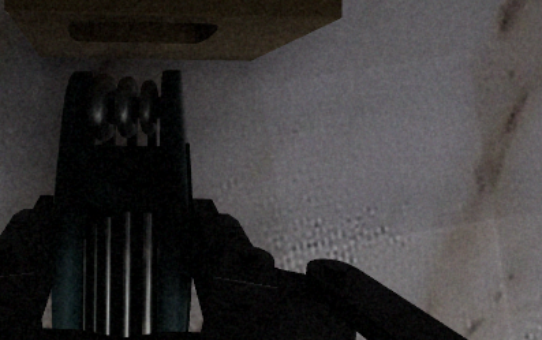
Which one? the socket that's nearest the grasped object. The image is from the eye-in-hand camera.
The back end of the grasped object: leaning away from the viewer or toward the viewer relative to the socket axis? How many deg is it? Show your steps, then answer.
If it were straight, the grasped object would be seen about 82° from end-on
It's seen about 82° from end-on
Its back end leans 82 - 82 = 0°
So: 0°
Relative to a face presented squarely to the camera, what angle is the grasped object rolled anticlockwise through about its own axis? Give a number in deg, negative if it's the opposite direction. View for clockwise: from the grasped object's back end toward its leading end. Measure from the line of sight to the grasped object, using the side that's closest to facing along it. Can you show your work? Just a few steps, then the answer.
Across its leading end, its midline runs from (74, 71) to (181, 70)
Square to the camera, that would run from (72, 70) to (181, 72)
So it's rolled about 12° anticlockwise
So: 12
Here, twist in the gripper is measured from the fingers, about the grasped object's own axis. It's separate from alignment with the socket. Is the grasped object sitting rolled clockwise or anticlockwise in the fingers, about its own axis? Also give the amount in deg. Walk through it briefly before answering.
Across its leading end, its midline runs from (74, 71) to (181, 70)
Square in the fingers, that would run from (72, 70) to (181, 72)
So it's rolled about 12° anticlockwise
So: 12° anticlockwise
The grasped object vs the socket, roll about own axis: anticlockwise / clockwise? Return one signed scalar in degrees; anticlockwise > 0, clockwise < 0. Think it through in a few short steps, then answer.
Across its leading end, its midline runs from (74, 71) to (181, 70)
Matched to the socket, that would run from (72, 69) to (180, 72)
So it's rolled about 16° anticlockwise
So: 16
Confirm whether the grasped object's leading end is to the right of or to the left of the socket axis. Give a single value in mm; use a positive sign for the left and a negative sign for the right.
4.3
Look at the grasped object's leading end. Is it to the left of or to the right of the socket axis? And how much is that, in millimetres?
4.3 mm left
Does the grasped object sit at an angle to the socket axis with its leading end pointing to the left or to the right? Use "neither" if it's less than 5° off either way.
neither
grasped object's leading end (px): (126, 71)
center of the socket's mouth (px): (140, 33)
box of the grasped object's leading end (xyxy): [69, 67, 182, 74]
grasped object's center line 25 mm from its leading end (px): (125, 150)
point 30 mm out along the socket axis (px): (140, 128)
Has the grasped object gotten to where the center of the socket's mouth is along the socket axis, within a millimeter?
no
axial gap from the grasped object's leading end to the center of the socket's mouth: 11.9 mm
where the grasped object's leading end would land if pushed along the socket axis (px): (127, 33)
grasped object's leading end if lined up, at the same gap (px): (140, 71)
